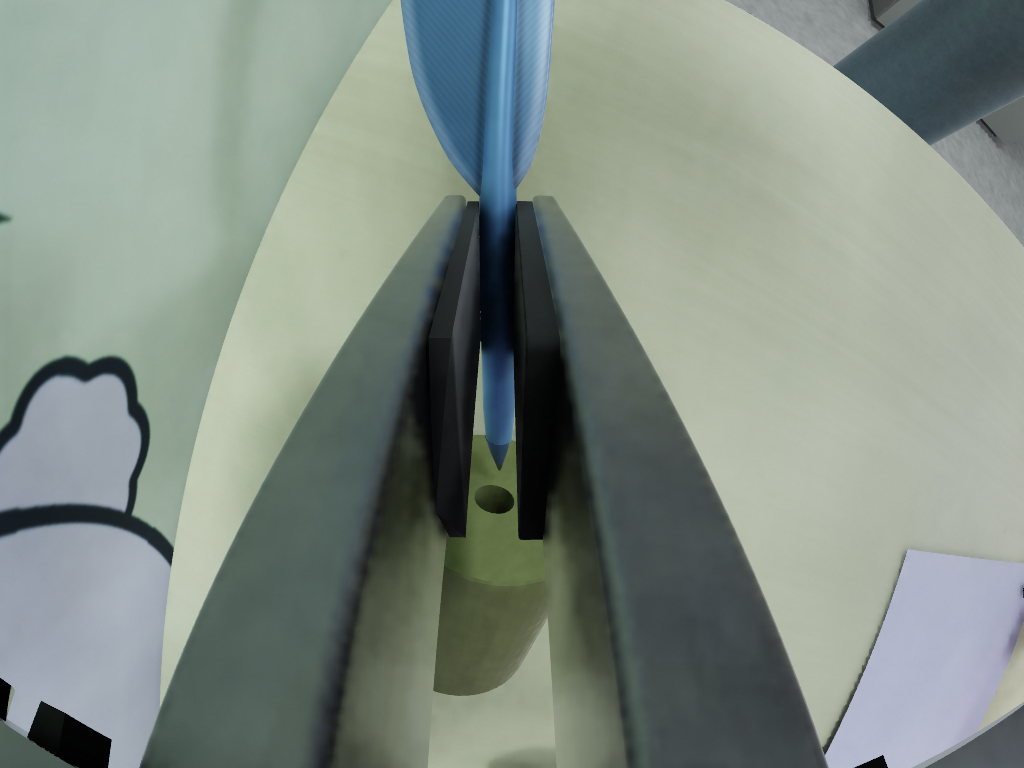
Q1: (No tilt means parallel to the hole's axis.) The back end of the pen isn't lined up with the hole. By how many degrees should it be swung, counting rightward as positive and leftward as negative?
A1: +13°
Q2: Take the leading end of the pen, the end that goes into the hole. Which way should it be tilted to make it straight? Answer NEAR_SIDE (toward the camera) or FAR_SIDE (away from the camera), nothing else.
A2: FAR_SIDE
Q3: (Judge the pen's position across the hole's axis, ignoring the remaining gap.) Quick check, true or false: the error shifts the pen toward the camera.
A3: False
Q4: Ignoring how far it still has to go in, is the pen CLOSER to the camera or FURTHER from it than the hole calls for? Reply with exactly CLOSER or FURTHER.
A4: FURTHER
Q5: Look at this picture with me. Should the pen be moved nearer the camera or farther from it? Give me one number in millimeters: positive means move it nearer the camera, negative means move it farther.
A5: +5 mm
